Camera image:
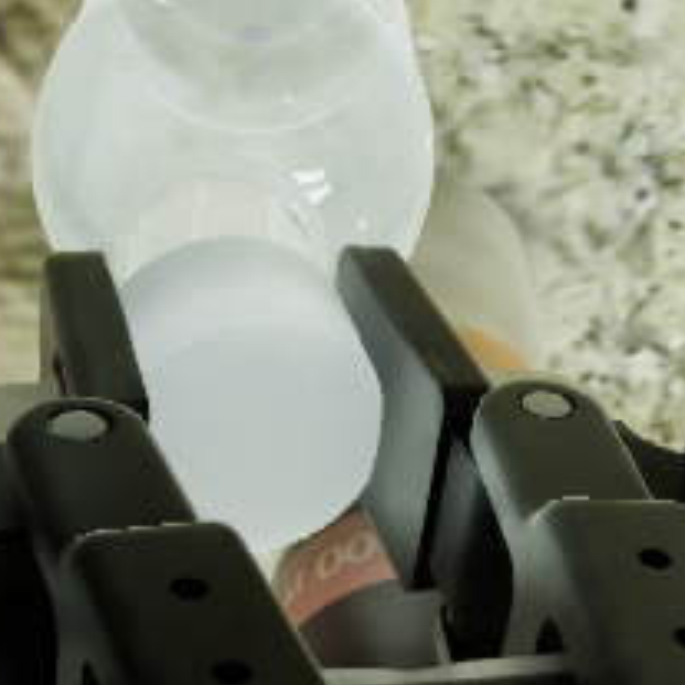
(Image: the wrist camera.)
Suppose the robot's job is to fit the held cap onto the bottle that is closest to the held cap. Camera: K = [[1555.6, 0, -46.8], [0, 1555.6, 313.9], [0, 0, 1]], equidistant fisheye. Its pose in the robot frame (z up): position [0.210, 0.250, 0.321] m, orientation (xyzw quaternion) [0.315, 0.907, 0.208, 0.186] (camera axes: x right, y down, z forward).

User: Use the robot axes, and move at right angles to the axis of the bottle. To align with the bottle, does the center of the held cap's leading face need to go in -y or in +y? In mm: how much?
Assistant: +y, 3 mm

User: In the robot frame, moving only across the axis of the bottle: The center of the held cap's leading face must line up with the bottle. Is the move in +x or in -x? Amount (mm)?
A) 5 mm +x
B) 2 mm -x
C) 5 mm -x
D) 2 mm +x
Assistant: A
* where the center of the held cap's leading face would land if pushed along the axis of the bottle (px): [228, 280]
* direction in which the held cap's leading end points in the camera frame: [-0.03, -0.48, 0.88]

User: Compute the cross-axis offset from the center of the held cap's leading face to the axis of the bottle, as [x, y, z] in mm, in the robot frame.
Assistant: [5.0, 3.4, 0.0]
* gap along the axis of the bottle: 17 mm
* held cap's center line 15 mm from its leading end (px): [246, 428]

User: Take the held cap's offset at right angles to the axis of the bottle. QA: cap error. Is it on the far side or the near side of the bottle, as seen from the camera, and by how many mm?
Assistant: Near side, 6 mm

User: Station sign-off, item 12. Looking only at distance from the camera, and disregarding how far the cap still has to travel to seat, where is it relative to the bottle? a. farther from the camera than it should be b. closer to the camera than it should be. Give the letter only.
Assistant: b

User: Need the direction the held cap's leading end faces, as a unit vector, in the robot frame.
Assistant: [0.20, -0.14, -0.97]

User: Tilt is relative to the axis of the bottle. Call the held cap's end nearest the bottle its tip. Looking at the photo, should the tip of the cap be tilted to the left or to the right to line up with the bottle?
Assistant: To the right.
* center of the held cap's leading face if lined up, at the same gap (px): [201, 397]
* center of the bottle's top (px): [211, 322]
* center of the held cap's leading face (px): [220, 353]
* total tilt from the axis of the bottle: 13.9 degrees
